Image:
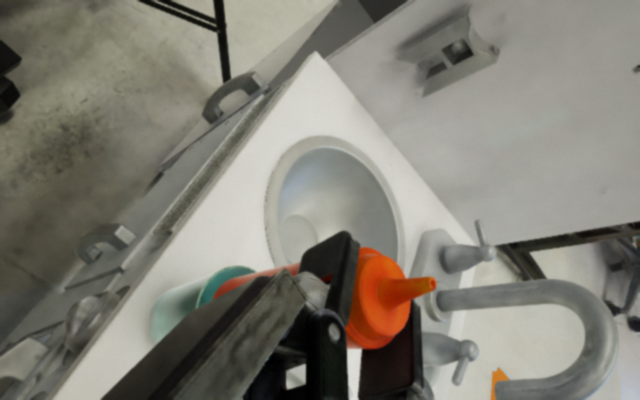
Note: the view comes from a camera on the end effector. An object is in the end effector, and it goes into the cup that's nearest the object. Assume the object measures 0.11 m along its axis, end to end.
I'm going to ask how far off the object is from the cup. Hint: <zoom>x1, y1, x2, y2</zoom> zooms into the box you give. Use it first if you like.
<zoom>140, 90, 450, 400</zoom>
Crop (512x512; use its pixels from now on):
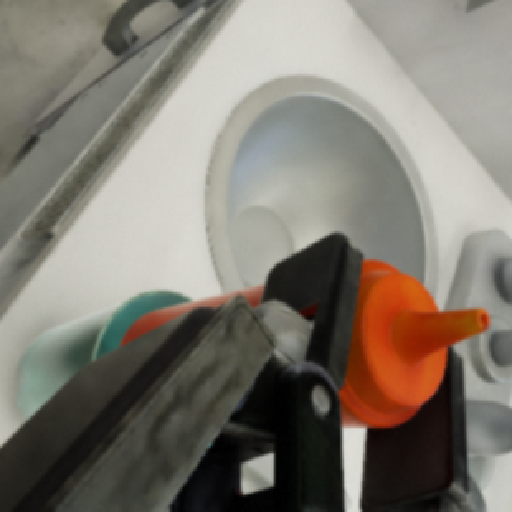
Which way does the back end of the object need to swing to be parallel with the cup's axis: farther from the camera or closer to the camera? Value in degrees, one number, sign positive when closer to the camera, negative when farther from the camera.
1
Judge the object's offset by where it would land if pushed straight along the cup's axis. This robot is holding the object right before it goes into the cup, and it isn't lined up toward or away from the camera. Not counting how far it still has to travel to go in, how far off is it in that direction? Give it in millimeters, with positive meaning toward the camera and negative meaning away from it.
+2 mm
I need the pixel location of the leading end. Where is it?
[166, 367]
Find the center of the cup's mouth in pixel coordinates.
[164, 369]
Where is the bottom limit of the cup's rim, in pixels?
[169, 448]
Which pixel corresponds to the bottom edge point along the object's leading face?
[169, 428]
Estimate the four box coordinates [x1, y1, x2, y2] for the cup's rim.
[95, 293, 225, 448]
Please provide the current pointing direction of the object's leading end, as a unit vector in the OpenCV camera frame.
[-0.67, 0.25, 0.70]
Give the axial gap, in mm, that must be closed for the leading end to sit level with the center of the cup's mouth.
4 mm
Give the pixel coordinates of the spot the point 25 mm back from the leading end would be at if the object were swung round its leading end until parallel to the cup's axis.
[215, 362]
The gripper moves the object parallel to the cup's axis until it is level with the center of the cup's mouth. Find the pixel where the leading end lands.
[158, 368]
